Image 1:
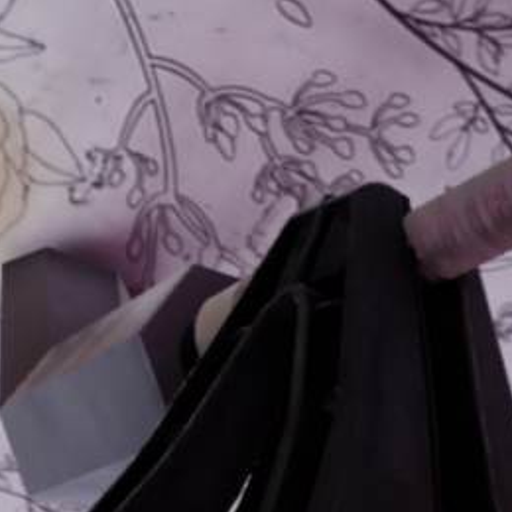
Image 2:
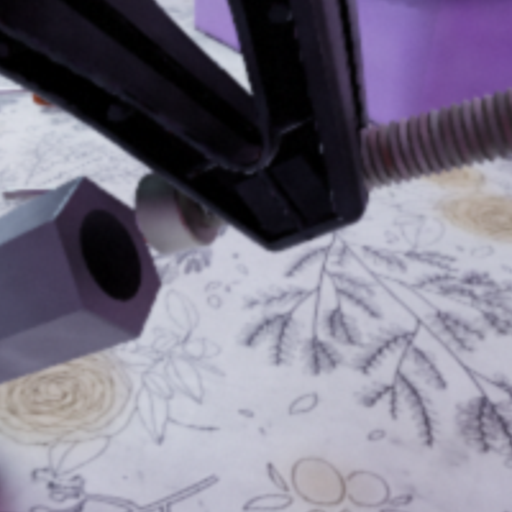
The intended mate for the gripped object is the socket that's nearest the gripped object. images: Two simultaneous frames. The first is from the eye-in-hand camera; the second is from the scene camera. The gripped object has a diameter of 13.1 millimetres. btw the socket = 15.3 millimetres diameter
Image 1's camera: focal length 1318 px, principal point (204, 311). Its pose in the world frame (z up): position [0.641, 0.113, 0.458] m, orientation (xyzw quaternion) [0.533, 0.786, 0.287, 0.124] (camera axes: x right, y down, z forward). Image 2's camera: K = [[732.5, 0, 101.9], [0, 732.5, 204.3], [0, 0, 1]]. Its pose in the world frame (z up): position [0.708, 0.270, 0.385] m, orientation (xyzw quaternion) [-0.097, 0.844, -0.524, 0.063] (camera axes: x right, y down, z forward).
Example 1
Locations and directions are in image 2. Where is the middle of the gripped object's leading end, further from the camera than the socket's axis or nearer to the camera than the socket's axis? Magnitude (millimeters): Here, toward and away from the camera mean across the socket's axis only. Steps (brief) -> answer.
Image 2: leading end at (155, 214), socket at (111, 254)
Image 1: leading end at (234, 346), socket at (231, 361)
Let g be the gap along the axis, d the offset away from image 2's camera, and s the offset downward in image 2
s ≈ -3.0 mm
In image 2 it looks 8.8 mm out along the axis: 0.84 g + 0.54 d + 0.01 s = 8.8
In image 1 it looks -1.5 mm across the axis (down is positive): -0.86 d - 0.52 s = -1.5
Solving: g = 8.2 mm, d = 3.6 mm
Answer: Further, 3.6 mm
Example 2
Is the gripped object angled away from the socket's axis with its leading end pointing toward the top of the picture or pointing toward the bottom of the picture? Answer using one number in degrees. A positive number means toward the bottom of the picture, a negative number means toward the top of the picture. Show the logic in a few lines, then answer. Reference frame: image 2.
Leading end at (155, 214)
30 mm back along its center line: (342, 166)
If it were straight, that would be at (334, 136)
The difference has a component of 30.0 px toward the bottom of the picture
At about 7.46 px/mm, that's 30.0 / 7.46 = 4.0 mm
Its tail end leans asin(4.0 / 30) = 8° that way, so its leading end points toward the top of the picture
Answer: -8
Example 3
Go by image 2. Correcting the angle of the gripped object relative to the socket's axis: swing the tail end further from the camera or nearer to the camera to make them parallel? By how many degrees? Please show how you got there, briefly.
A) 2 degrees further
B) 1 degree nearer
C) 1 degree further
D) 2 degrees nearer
If it were straight, the gripped object would be seen about 61° from end-on
It's seen about 59° from end-on
Its tail end leans 61 - 59 = 2° nearer to the camera, so its leading end points further from the camera
Answer: A
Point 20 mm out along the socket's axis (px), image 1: (322, 319)
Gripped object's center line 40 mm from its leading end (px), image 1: (483, 218)
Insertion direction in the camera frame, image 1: [-0.51, 0.27, 0.82]
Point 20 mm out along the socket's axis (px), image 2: (219, 209)
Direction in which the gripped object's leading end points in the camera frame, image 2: [-0.79, 0.22, 0.58]
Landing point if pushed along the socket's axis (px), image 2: (115, 232)
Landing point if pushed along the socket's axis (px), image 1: (200, 362)
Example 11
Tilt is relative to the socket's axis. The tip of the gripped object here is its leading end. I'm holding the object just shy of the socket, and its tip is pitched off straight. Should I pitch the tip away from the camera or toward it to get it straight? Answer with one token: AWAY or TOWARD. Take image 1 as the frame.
AWAY
